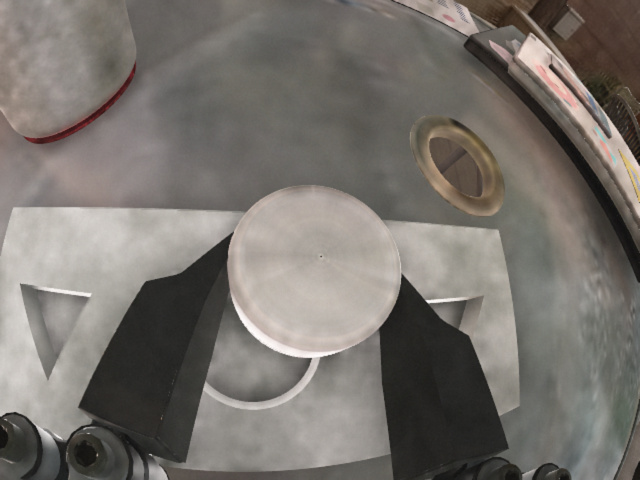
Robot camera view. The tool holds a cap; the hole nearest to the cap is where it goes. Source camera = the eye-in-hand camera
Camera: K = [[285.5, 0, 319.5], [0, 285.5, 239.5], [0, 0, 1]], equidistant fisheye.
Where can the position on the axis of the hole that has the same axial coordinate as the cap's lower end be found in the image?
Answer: x=251, y=339
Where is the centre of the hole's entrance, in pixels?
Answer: x=251, y=339
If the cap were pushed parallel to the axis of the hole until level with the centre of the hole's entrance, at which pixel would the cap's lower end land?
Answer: x=300, y=287
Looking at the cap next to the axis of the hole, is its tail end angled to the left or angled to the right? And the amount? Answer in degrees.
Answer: left, 1°
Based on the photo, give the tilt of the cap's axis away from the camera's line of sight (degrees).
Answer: 20°
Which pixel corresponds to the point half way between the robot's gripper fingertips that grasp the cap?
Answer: x=313, y=245
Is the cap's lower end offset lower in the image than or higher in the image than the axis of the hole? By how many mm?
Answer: higher, 17 mm
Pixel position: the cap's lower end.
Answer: x=307, y=281
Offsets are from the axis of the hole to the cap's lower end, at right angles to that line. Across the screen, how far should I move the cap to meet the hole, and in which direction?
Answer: 15 mm to the left
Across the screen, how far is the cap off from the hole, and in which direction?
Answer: 15 mm to the right
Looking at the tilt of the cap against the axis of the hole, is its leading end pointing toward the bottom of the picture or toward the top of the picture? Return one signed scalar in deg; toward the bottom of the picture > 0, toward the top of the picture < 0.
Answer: +6
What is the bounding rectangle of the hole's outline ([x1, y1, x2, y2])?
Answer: [180, 269, 321, 409]
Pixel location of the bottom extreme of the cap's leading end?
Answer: x=307, y=357
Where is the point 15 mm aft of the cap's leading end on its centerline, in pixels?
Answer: x=317, y=262
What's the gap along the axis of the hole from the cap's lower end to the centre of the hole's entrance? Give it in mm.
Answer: Can't tell exactly when looking along the axis: probably 1 to 12 mm. A side view would help.
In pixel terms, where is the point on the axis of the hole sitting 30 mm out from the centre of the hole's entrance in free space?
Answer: x=250, y=340
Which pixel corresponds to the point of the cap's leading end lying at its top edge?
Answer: x=306, y=215
